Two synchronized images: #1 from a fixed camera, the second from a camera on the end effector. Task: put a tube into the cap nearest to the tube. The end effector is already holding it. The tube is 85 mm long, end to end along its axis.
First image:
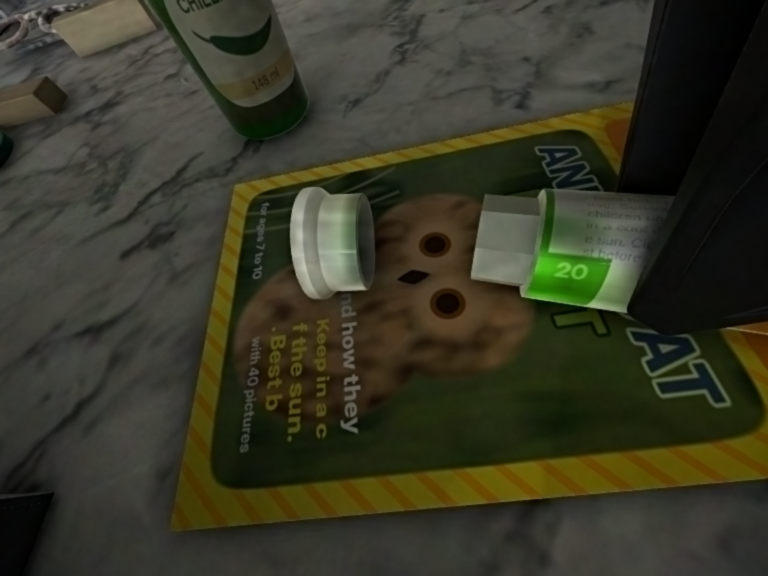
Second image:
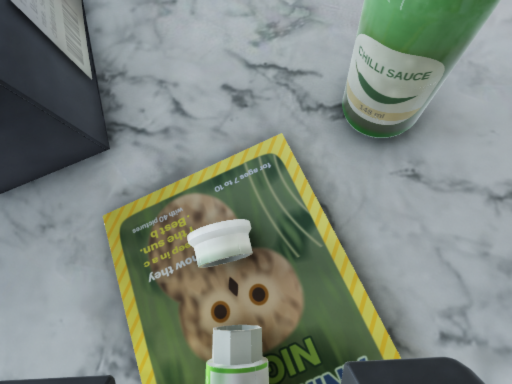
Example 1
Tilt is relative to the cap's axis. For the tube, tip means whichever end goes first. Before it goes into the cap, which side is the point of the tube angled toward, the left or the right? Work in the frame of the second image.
It's angled toward the right.

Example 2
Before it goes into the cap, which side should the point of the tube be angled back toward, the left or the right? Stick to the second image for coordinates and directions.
It should be angled back toward the left.

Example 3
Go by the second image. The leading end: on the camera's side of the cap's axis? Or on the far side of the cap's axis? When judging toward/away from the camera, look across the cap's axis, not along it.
Camera's side

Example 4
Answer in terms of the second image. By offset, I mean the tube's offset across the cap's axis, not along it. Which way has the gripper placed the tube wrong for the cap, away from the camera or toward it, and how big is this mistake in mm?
Toward the camera, 1.5 mm.

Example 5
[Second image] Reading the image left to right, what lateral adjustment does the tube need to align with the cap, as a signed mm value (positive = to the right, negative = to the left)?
+1.9 mm

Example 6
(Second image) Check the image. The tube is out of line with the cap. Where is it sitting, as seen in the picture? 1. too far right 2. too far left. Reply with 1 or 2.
2

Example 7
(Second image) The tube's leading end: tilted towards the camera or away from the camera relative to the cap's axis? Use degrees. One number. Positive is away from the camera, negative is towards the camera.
0.1
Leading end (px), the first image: (477, 238)
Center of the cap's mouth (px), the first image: (367, 242)
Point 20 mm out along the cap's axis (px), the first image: (433, 240)
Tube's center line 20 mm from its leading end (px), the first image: (555, 247)
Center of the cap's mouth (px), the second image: (226, 260)
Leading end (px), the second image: (237, 327)
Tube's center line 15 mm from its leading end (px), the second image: (237, 363)
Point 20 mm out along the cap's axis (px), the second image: (234, 300)
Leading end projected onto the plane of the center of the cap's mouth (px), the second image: (222, 261)
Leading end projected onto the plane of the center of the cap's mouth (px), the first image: (365, 243)

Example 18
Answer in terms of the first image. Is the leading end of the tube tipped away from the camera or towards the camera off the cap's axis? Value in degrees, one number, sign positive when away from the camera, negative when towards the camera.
10.2
